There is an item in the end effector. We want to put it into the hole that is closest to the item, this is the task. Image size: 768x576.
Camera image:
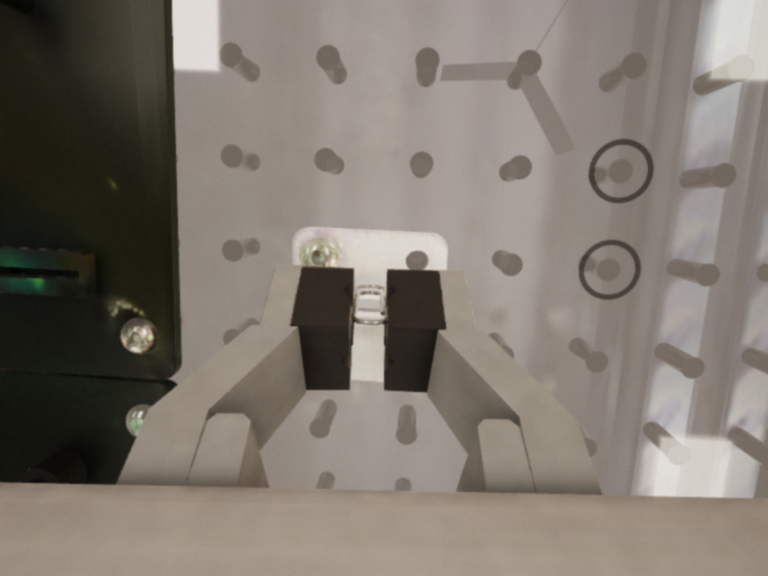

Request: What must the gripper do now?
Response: Swing the item's rear end 5 degrees to the left, pivoting on its leading end. Move the item 2.1 mm to the left and 7.2 mm toward the bottom of the picture. Then slide it straight in.
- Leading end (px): (370, 286)
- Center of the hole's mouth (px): (363, 312)
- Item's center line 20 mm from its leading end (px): (369, 304)
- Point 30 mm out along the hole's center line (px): (345, 347)
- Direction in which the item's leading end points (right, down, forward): [-0.02, -0.18, 0.98]
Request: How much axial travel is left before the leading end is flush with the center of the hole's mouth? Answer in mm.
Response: Can't tell exactly from nearly end-on: about 0 to 13 mm. A look from the side would help.
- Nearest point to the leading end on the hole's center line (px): (362, 315)
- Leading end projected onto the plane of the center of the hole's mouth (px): (371, 284)
